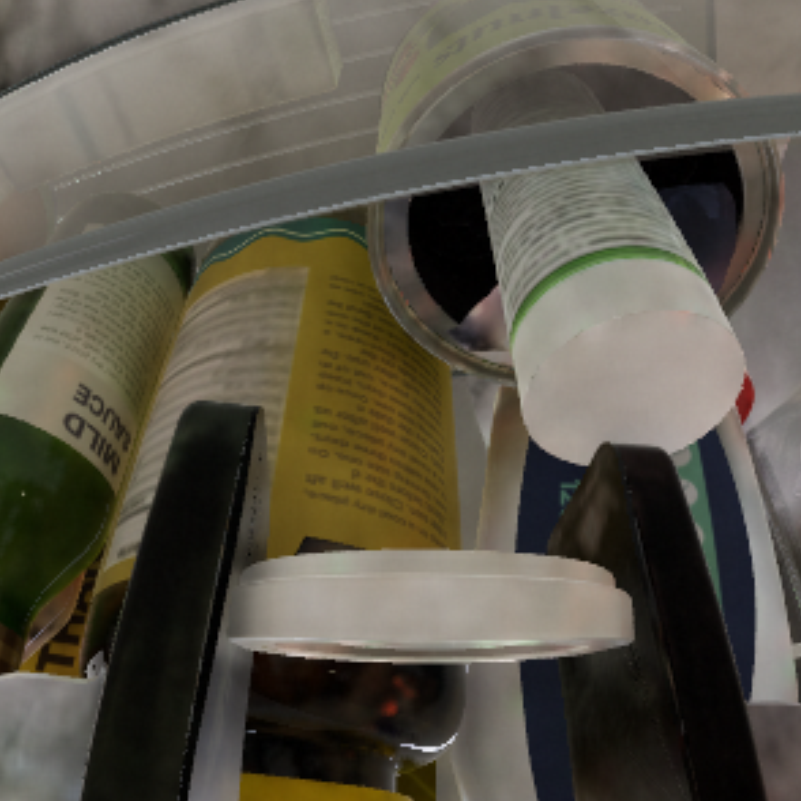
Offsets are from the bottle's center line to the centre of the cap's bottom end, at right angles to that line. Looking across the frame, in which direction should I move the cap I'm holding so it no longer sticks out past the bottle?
To the right.

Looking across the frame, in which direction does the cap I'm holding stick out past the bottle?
To the left.

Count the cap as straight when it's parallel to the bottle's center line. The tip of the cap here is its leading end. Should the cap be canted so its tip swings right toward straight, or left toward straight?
Left

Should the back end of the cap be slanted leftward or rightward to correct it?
It should be slanted rightward.

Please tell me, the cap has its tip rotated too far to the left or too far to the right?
Too far to the right.

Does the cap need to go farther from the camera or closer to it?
Farther from the camera, by 13 mm.

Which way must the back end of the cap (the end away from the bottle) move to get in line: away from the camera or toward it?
Toward it

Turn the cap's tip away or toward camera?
away
